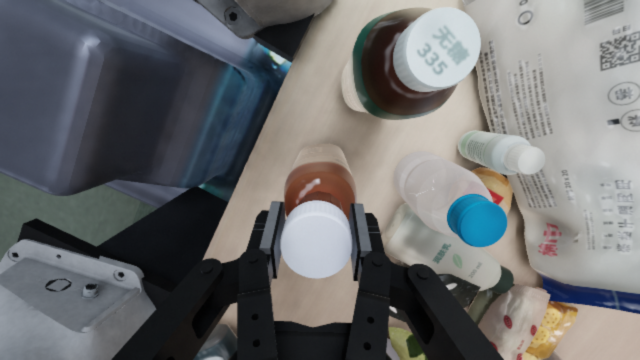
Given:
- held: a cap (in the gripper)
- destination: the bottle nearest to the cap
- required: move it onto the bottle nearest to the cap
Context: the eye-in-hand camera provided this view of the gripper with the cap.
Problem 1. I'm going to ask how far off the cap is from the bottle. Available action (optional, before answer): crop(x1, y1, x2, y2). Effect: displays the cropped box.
crop(260, 160, 380, 280)
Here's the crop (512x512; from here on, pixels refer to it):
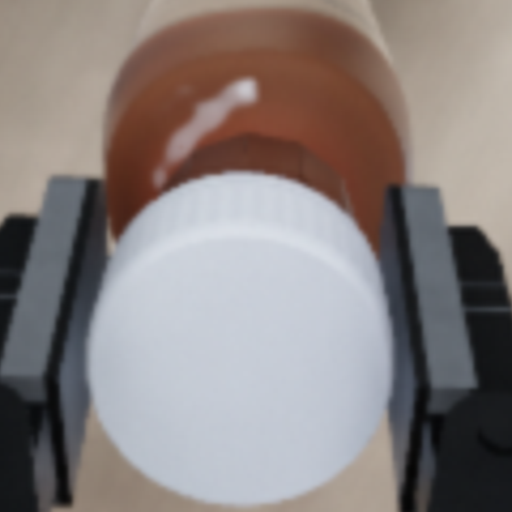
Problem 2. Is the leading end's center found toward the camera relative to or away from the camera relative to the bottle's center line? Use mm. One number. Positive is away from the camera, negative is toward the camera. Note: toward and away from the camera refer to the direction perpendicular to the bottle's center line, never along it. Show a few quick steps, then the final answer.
Leading end at x=243, y=300, bottle at x=252, y=271
Gap along the axis ≈ 13.0 mm
Pushed straight on, it lands at x=245, y=263
Its miss has a component of 8.1 px toward the camera
Scale that way ≈ 6.26 px/mm
Offset = 8.1 / 6.26 = 1.3 mm
Final answer: -1.3
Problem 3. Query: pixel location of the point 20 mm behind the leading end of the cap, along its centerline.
x=239, y=372
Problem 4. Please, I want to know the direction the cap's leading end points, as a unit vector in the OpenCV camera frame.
[0.01, -0.28, 0.96]
